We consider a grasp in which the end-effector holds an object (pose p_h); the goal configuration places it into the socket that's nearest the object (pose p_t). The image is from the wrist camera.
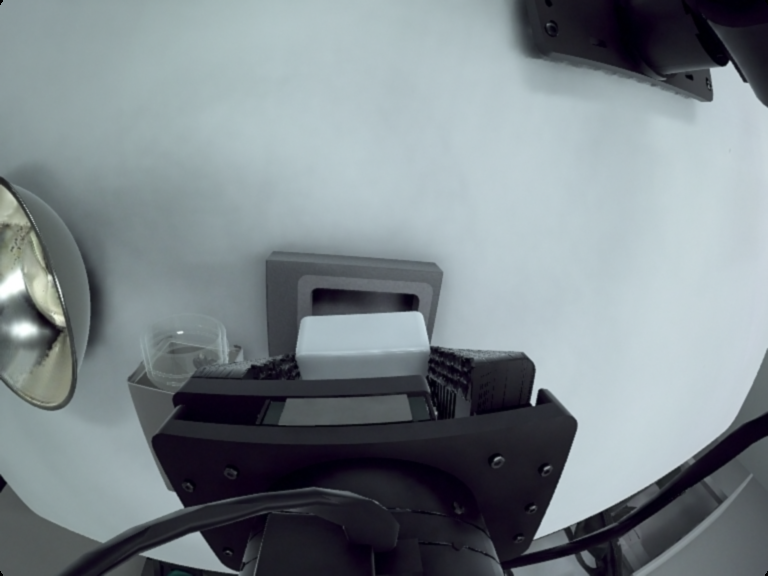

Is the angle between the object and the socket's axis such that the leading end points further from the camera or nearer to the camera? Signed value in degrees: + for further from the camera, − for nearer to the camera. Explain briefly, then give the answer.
Leading end at (364, 354)
10 mm back along its center line: (364, 369)
If it were straight, that would be at (365, 364)
The difference has a component of 4.9 px further from the camera
At about 1.61 px/mm, that's 4.9 / 1.61 = 3.0 mm
Its rear end leans asin(3.0 / 10) = 17° that way, so its leading end points nearer to the camera
Answer: -17
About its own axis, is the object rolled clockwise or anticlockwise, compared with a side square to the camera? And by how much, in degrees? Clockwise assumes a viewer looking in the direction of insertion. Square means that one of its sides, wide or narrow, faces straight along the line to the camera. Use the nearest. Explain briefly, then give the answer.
Across its leading end, its midline runs from (309, 356) to (419, 351)
Square to the camera, that would run from (309, 355) to (419, 352)
So it's rolled about 2° anticlockwise
Answer: 2 deg anticlockwise
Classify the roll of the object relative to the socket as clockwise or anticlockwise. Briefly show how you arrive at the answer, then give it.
Across its leading end, its midline runs from (309, 356) to (419, 351)
Matched to the socket, that would run from (308, 351) to (418, 356)
So it's rolled about 8° anticlockwise
Answer: Anticlockwise
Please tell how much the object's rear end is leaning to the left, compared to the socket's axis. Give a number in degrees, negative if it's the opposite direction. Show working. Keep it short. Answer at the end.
Leading end at (364, 354)
10 mm back along its center line: (364, 369)
If it were straight, that would be at (365, 364)
The difference has a component of 1.0 px to the left
At about 1.96 px/mm, that's 1.0 / 1.96 = 0.5 mm
Its rear end leans asin(0.5 / 10) = 3° that way, so its leading end points to the right
Answer: 3
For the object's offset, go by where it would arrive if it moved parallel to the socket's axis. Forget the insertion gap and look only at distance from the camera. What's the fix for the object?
Move it toward the camera.
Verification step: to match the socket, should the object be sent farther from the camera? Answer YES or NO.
NO
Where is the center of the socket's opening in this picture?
(361, 339)
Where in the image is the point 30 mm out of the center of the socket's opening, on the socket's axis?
(364, 369)
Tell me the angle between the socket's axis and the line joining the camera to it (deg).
29
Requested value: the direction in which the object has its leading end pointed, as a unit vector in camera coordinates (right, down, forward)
[-0.07, -0.61, 0.79]
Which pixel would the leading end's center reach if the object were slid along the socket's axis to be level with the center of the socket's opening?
(362, 341)
